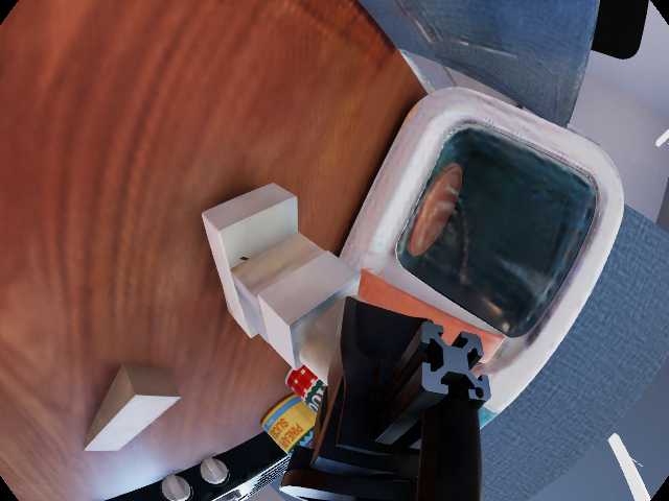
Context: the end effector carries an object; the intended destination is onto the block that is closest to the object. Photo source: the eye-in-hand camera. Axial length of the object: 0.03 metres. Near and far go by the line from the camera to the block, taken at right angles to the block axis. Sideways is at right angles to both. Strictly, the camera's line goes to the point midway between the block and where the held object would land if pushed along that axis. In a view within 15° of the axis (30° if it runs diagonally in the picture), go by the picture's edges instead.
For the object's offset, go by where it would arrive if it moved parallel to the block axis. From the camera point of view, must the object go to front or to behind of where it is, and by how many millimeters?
To front, 2.5 mm

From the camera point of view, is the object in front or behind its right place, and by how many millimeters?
Behind, 2.5 mm

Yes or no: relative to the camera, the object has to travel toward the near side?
Yes
